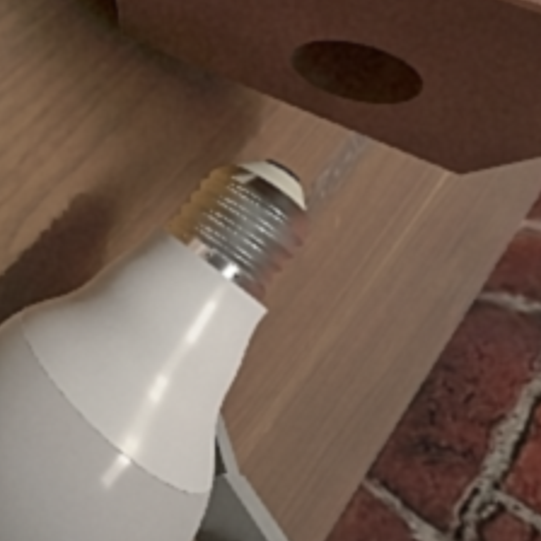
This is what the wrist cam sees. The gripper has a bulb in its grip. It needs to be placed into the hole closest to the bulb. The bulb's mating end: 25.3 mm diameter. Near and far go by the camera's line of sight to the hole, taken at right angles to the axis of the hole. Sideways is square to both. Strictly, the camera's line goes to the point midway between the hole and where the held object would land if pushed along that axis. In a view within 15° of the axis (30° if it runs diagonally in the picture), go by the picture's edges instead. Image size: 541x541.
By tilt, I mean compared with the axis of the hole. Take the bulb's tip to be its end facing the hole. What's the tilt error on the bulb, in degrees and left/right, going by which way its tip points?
11.3° right
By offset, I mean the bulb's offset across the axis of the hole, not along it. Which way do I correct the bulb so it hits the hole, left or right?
right
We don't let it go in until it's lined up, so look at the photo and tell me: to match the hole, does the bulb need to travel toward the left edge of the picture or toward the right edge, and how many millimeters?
Toward the right edge, 4.0 mm
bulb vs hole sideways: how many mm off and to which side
4.0 mm, left
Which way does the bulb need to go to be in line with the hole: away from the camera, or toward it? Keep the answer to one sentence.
It needs to go toward the camera.
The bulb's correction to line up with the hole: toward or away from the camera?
Toward
